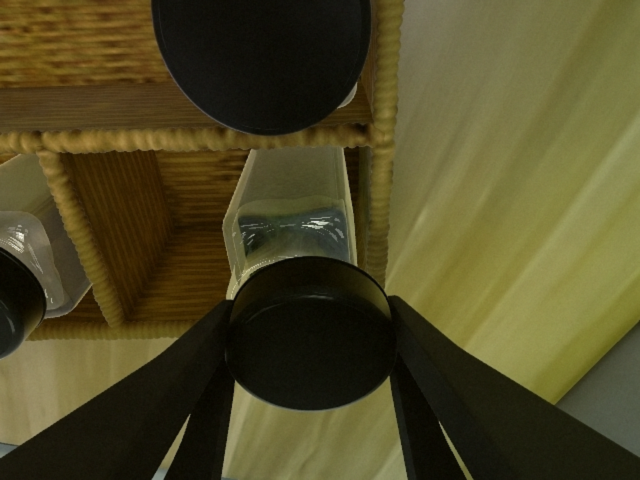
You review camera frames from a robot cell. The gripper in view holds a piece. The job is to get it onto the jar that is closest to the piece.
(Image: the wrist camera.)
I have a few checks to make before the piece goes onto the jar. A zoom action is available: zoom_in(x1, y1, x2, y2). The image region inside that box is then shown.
zoom_in(200, 120, 500, 420)
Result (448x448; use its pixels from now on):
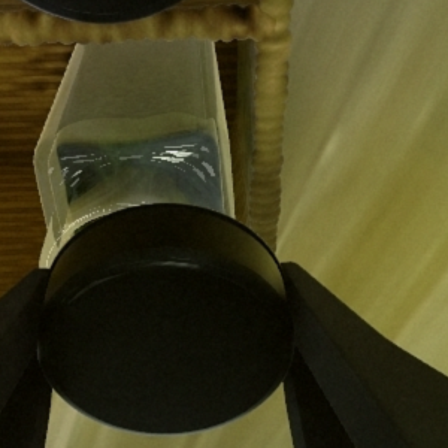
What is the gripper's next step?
Move the piece 6 mm left and 3 mm to the far side. Then slide it straight on.
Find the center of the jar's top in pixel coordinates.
[134, 280]
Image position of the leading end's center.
[166, 301]
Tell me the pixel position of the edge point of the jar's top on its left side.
[37, 275]
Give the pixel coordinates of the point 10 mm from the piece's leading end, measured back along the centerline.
[166, 342]
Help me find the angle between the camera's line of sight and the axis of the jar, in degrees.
42°
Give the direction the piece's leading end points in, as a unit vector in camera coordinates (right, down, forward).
[-0.02, -0.52, 0.85]
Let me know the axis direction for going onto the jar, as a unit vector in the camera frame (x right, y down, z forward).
[0.00, -0.54, 0.84]
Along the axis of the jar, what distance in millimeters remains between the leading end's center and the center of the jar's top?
8 mm
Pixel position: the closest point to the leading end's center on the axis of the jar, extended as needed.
[131, 309]
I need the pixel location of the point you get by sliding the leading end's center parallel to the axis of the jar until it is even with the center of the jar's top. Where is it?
[167, 272]
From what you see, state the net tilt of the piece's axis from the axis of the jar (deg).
2°
